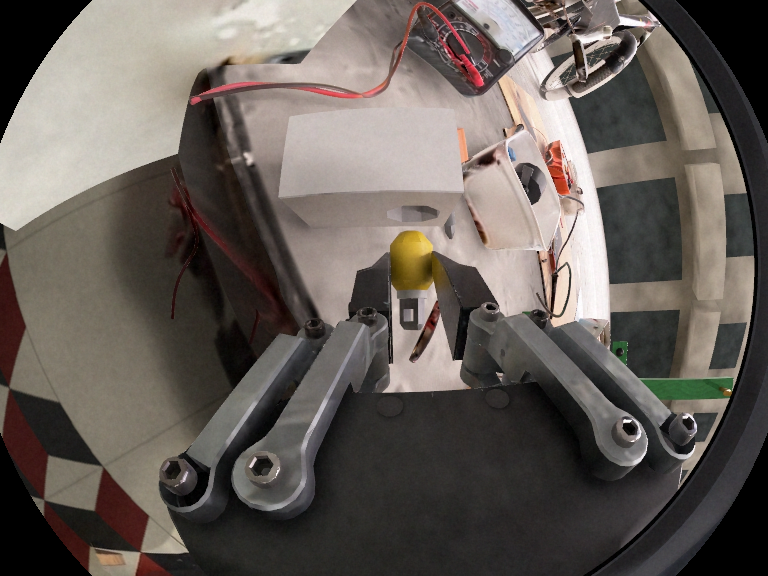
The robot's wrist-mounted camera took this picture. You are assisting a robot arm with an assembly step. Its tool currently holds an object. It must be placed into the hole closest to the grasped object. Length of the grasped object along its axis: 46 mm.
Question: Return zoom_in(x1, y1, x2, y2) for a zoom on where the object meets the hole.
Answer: zoom_in(280, 180, 490, 390)
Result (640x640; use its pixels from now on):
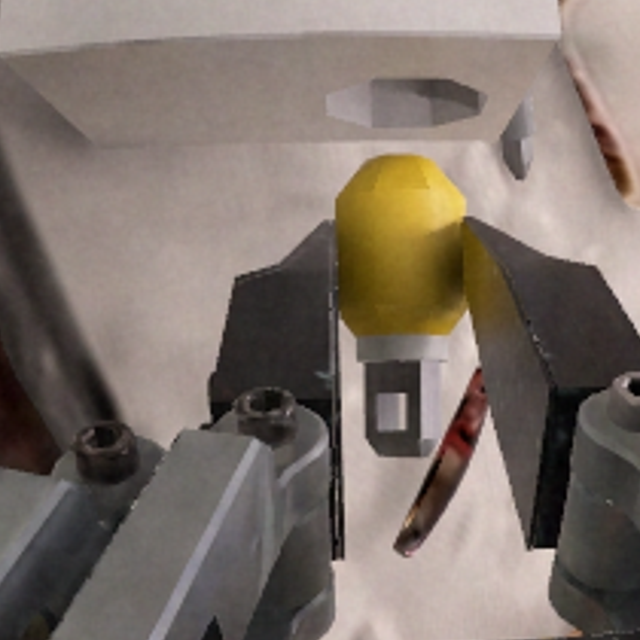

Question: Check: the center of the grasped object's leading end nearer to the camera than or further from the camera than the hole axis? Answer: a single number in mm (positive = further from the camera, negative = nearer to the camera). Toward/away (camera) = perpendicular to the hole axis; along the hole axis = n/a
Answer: 2

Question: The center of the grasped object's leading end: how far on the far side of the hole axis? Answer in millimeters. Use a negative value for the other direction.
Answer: 2

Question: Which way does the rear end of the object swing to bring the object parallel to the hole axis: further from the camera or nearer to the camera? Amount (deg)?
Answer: Further, 1°

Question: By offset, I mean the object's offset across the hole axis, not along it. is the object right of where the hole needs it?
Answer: no

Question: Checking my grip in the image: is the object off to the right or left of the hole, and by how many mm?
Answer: Left, 2 mm

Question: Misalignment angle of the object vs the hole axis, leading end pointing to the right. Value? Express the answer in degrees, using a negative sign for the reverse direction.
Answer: 0

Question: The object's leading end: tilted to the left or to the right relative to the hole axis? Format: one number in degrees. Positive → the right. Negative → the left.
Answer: 0
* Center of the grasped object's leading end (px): (397, 161)
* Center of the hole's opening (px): (406, 104)
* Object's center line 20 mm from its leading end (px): (400, 286)
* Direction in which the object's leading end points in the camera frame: [-0.01, -1.00, 0.07]

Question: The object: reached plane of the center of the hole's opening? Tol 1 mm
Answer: No
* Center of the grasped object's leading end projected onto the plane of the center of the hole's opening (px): (396, 108)
